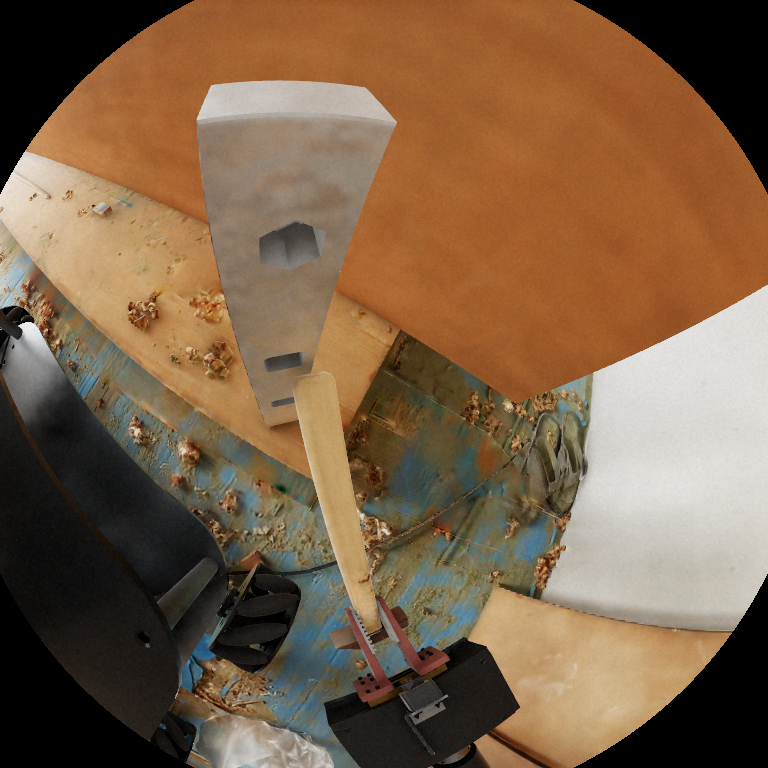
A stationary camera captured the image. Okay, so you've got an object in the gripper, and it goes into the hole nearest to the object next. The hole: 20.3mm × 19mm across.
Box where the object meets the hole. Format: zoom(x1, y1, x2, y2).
zoom(200, 300, 380, 480)
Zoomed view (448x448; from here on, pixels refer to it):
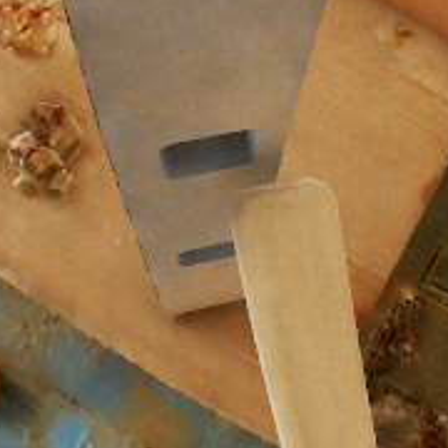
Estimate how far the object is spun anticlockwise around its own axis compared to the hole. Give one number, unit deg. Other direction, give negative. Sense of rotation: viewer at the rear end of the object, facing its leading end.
-3
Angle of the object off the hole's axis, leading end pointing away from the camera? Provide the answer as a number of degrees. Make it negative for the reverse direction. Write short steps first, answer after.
If it were straight, the object would be seen about 73° from end-on
It's seen about 100° from end-on
Its rear end leans 100 - 73 = 27° further from the camera, so its leading end points nearer to the camera
Final answer: -27
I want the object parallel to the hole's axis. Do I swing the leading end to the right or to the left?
left
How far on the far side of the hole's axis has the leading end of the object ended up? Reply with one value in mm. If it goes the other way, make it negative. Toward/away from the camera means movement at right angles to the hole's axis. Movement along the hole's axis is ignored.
1.7
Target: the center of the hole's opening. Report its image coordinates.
(210, 155)
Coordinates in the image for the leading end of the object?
(277, 187)
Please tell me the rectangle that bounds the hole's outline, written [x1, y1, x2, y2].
[157, 126, 264, 181]
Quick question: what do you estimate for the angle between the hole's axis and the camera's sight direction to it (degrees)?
69
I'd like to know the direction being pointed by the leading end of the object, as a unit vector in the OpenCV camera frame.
[-0.11, -0.96, -0.24]
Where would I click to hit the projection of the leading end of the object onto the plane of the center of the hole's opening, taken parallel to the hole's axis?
(267, 144)
